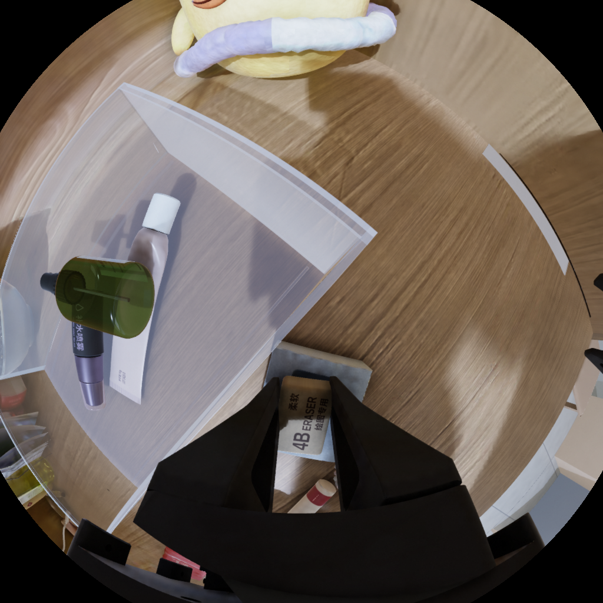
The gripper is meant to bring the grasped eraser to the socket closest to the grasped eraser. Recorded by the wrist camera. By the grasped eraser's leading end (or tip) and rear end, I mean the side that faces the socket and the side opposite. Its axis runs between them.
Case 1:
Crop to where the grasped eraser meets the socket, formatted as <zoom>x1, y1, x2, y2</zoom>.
<zoom>230, 340, 380, 490</zoom>
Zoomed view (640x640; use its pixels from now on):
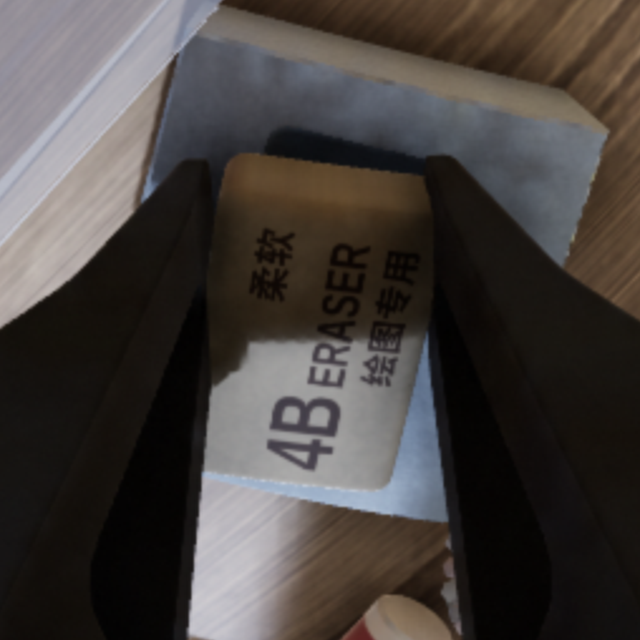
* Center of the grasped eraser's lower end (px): (310, 302)
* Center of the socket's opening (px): (333, 292)
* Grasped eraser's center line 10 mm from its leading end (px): (309, 343)
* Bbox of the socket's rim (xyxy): [194, 121, 479, 439]
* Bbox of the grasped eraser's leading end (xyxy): [192, 145, 439, 435]
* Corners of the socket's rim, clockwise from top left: (272, 121), (479, 170), (388, 439), (194, 397)
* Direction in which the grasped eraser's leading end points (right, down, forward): [0.01, -0.05, 1.00]
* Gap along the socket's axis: 2.7 mm
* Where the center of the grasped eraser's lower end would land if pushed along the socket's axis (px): (310, 293)
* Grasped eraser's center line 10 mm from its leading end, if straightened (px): (311, 338)

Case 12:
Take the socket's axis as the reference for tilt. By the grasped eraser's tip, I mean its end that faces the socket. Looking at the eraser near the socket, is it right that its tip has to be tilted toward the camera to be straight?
No

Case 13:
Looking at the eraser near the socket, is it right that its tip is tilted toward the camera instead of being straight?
Yes

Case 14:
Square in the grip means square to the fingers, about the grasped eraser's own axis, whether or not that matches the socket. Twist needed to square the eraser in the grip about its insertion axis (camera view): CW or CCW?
CCW

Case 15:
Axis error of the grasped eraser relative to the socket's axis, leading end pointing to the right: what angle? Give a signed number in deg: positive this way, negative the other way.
1

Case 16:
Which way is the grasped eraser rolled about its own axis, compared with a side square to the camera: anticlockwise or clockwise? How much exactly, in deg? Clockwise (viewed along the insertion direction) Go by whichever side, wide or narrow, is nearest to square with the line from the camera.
Clockwise, 8°

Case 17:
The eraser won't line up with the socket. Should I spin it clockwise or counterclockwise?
Spin it 6° clockwise.
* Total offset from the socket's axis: 2.8 mm
